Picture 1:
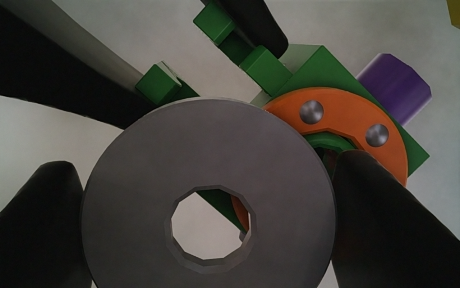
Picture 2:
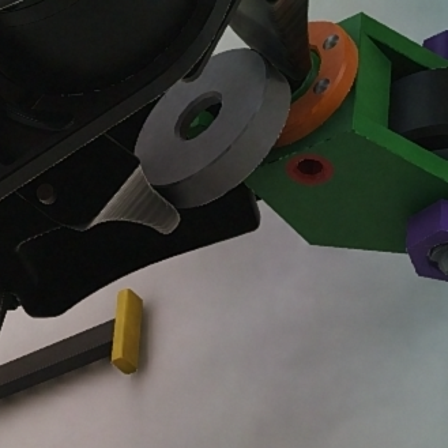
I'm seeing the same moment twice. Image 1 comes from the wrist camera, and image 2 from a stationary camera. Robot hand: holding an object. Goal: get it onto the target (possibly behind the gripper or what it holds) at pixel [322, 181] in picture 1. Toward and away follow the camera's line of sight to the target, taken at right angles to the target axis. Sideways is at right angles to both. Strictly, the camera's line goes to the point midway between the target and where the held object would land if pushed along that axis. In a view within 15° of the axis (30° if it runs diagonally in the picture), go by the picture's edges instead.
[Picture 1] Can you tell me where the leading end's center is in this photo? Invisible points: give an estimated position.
(209, 211)
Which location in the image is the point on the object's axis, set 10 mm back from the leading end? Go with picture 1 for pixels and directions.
(211, 229)
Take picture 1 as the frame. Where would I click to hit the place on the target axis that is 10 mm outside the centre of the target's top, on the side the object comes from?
(337, 198)
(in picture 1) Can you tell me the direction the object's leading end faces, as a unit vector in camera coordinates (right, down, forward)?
[-0.07, -0.16, 0.98]
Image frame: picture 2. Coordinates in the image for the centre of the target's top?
(283, 75)
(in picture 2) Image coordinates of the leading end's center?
(222, 139)
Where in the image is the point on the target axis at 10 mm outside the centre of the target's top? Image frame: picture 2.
(262, 53)
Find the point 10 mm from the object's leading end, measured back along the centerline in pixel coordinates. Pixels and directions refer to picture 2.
(199, 117)
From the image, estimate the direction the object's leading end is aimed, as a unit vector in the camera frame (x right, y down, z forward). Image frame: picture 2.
[0.69, 0.56, 0.47]
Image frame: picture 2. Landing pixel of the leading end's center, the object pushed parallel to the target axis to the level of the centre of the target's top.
(232, 148)
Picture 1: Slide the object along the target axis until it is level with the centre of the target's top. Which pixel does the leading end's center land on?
(209, 203)
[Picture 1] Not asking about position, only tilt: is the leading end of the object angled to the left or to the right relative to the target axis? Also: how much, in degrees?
left, 2°
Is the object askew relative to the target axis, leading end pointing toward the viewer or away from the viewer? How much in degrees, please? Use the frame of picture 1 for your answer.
away, 4°
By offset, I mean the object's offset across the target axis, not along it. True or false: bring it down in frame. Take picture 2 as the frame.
False
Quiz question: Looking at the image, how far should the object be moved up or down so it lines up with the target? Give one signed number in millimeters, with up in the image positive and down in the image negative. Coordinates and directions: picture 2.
+24 mm
